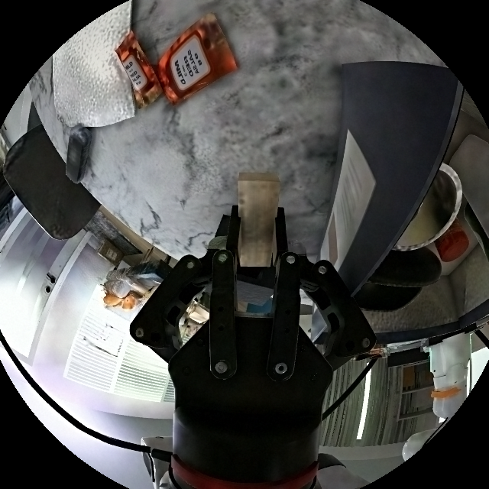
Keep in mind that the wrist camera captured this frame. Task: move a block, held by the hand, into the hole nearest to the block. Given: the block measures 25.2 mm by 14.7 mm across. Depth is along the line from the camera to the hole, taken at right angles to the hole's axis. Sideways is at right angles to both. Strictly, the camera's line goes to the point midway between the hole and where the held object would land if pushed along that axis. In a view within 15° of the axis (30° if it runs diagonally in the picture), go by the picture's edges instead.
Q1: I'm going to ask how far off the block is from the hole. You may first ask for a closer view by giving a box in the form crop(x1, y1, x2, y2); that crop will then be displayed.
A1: crop(160, 130, 360, 330)
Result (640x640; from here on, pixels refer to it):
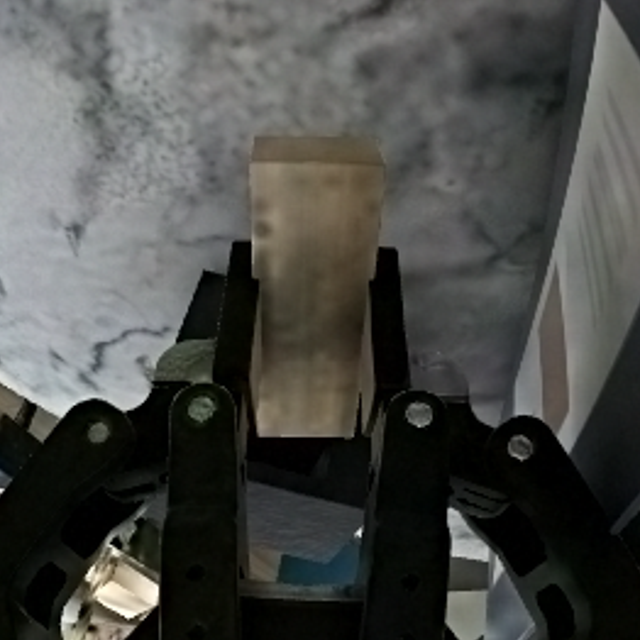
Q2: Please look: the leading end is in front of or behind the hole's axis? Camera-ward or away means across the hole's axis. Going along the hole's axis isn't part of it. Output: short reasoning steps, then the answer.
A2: Leading end at (305, 417), hole at (286, 444)
Gap along the axis ≈ 27.7 mm
Pushed straight in, it lands at (285, 462)
Its miss has a component of 17.0 px toward the viewer
Scale that way ≈ 2.79 px/mm
Offset = 17.0 / 2.79 = 6.1 mm
=> in front
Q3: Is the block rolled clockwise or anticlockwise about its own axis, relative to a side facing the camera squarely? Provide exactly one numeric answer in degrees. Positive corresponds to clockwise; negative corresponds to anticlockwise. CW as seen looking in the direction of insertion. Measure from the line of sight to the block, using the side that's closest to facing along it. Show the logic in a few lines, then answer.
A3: Across its leading end, its midline runs from (258, 417) to (352, 418)
Square to the camera, that would run from (259, 415) to (352, 419)
So it's rolled about 3° anticlockwise
=> -3
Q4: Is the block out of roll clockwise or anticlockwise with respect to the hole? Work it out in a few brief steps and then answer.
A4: Across its leading end, its midline runs from (258, 417) to (352, 418)
Matched to the hole, that would run from (259, 411) to (352, 423)
So it's rolled about 9° anticlockwise
=> anticlockwise
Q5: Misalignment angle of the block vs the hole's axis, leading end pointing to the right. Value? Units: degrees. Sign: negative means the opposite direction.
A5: 15
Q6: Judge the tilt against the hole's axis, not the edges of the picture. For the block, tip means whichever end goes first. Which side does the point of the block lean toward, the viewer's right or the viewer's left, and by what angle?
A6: The viewer's right, 15°
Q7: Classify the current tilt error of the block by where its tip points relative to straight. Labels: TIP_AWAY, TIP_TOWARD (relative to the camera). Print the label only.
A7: TIP_TOWARD
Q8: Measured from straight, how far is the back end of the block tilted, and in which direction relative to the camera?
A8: 8°, away from the camera
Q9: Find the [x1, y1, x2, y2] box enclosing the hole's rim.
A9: [237, 410, 333, 480]
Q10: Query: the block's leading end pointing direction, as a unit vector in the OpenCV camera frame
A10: [0.01, 0.74, 0.67]
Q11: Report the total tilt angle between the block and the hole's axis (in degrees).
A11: 16 deg
